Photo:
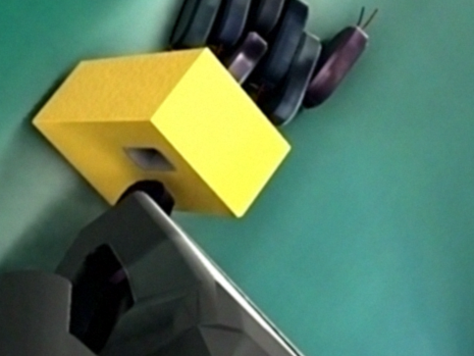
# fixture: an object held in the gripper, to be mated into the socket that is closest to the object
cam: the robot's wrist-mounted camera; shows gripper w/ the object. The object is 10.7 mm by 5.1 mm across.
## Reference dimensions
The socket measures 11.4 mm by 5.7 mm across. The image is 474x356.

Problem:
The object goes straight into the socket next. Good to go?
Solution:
Not yet. Swing the object's tail end 3° left and 2° away from the camera, pivoting on its leading end. Twist it 7° counterclockwise, as seen from its tail end. Shift the object 4.2 mm left and 4.8 mm towards the camera. Then push it straight in.
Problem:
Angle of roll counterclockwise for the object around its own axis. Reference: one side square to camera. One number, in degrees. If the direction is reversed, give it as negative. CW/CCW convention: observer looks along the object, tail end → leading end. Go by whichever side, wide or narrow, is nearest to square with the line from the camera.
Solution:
-36
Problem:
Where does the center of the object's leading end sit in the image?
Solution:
[158, 185]
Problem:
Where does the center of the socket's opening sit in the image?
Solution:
[149, 159]
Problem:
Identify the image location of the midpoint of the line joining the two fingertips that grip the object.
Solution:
[128, 226]
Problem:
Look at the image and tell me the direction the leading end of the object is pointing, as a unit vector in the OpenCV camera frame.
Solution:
[0.53, -0.77, 0.37]
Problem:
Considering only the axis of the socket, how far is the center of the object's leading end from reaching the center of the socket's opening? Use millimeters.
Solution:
1.1 mm
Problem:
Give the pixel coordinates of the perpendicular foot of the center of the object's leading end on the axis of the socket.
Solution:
[145, 163]
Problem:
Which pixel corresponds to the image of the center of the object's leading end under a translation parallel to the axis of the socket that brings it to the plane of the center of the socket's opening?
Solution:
[162, 180]
